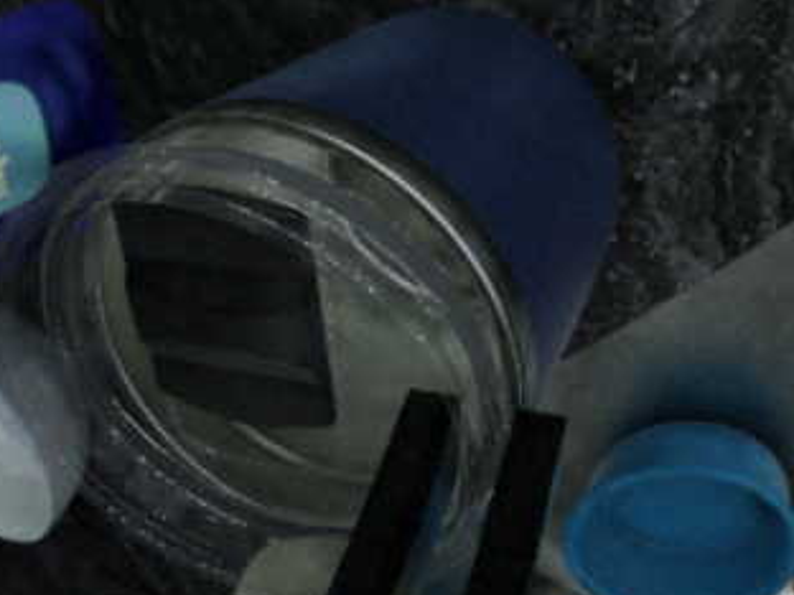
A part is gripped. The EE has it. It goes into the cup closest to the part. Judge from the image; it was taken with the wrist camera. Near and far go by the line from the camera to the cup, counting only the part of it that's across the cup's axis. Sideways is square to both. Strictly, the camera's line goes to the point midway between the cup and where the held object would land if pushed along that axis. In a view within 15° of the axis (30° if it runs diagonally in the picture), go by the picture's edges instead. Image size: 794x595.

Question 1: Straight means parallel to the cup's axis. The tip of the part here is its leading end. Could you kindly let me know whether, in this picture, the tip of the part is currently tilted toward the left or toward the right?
The tip is tilted toward the left.

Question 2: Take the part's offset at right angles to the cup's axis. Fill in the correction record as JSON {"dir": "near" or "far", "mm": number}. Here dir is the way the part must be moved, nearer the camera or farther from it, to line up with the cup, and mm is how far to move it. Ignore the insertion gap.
{"dir": "far", "mm": 3.9}
